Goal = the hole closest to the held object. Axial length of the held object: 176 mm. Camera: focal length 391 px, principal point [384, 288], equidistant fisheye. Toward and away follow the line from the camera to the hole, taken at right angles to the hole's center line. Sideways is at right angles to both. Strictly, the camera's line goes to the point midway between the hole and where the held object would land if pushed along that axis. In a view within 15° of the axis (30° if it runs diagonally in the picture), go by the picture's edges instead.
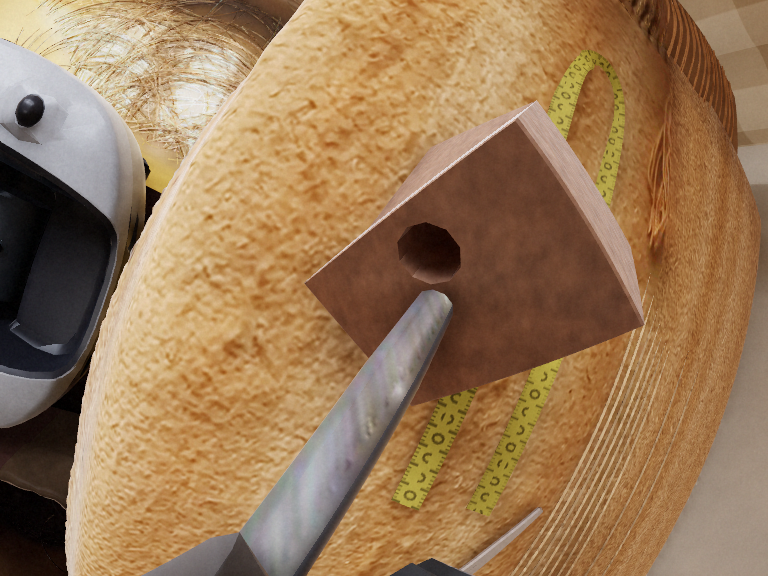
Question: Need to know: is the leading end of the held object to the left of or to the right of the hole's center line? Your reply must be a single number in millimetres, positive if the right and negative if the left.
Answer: 8.5
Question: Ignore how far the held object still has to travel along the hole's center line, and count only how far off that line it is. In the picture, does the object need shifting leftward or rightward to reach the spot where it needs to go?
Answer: It needs shifting leftward.
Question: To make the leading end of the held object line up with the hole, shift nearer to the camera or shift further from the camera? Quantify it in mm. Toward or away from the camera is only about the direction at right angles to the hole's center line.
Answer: 8.8 mm nearer
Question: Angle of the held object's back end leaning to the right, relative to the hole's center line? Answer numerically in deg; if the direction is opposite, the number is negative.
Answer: 1
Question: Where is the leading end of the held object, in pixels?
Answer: [434, 306]
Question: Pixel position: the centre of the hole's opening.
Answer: [428, 254]
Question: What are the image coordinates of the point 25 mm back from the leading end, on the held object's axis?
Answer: [391, 375]
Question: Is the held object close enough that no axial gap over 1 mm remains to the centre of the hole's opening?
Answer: no
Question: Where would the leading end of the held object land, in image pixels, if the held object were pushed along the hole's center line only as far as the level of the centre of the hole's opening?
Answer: [440, 297]
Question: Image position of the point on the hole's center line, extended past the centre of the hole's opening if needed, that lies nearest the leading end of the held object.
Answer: [422, 262]
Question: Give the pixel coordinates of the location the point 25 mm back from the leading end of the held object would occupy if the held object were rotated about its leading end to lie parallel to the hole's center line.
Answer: [390, 374]
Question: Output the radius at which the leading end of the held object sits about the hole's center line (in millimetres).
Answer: 12.2
